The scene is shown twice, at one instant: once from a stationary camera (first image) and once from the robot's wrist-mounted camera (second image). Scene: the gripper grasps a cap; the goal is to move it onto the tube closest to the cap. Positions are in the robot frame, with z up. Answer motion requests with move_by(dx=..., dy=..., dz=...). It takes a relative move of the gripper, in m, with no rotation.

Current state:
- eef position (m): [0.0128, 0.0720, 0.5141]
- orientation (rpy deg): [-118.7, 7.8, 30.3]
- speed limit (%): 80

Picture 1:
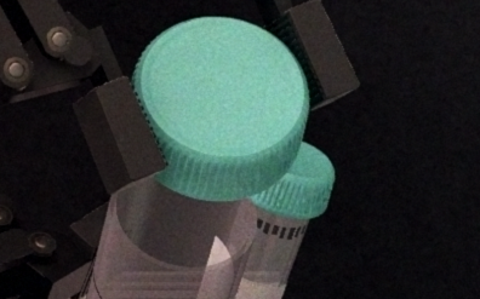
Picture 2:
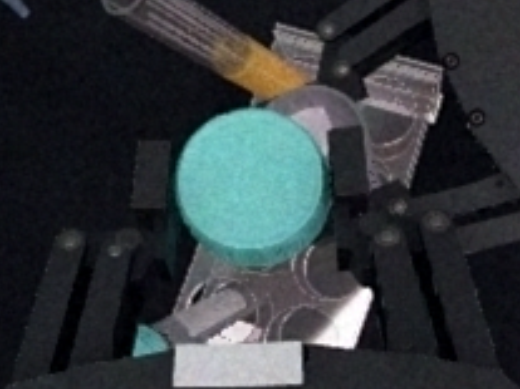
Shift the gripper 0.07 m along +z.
move_by(dx=0.0000, dy=0.0000, dz=0.0700)
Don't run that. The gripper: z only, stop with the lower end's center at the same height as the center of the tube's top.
move_by(dx=0.0000, dy=0.0000, dz=-0.0060)
